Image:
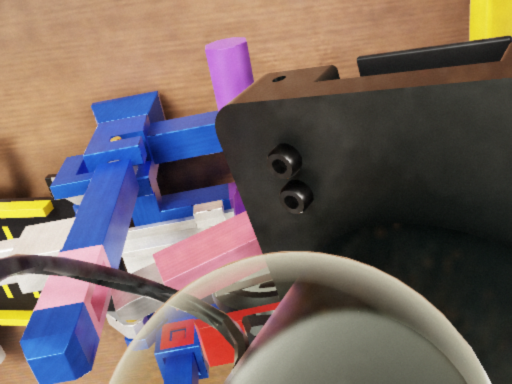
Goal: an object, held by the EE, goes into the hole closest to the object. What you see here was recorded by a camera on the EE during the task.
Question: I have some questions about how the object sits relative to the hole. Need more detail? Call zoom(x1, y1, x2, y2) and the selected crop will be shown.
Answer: zoom(40, 134, 290, 384)
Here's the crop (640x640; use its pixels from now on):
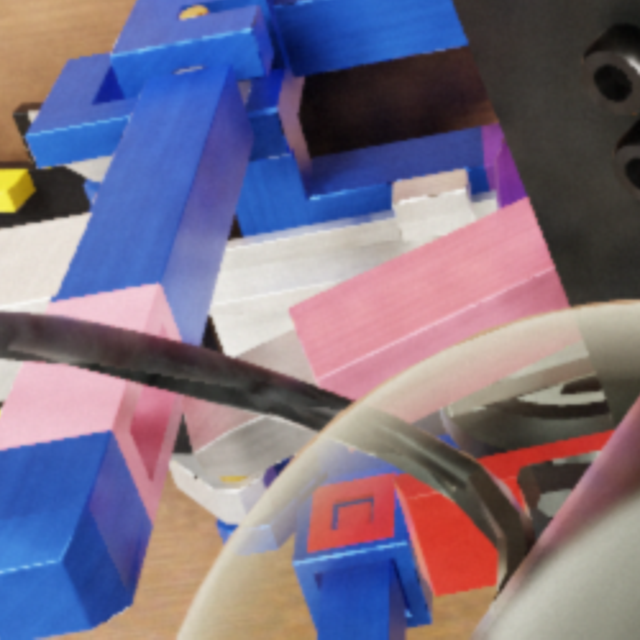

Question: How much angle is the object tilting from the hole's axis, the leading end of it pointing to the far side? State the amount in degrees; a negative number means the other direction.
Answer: -10

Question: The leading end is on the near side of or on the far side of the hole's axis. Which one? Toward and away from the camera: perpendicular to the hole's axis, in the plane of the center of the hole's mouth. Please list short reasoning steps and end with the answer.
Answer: Leading end at (193, 438), hole at (155, 399)
Gap along the axis ≈ 2.2 mm
Pushed straight in, it lands at (171, 442)
Its miss has a component of 10.0 px to the far side
Scale that way ≈ 3.27 px/mm
Offset = 10.0 / 3.27 = 3.1 mm
Answer: far side

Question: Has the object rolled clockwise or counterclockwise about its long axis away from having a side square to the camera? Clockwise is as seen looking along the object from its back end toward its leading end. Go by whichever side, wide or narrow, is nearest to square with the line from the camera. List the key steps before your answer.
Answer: Across its leading end, its midline runs from (184, 422) to (201, 454)
Square to the camera, that would run from (184, 418) to (202, 458)
So it's rolled about 35° counterclockwise
Answer: counterclockwise

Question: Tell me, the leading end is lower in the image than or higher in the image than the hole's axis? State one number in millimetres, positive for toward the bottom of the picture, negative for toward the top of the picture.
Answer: +4.4

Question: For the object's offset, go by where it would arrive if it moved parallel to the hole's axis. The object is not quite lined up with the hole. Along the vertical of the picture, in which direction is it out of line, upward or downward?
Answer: Downward

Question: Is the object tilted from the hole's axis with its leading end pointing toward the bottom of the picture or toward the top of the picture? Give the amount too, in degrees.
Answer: down, 15°

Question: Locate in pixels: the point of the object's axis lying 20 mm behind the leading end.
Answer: (377, 350)

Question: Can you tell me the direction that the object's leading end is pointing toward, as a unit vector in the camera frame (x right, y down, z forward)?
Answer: [-0.89, 0.41, -0.19]

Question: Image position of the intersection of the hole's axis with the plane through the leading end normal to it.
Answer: (177, 395)
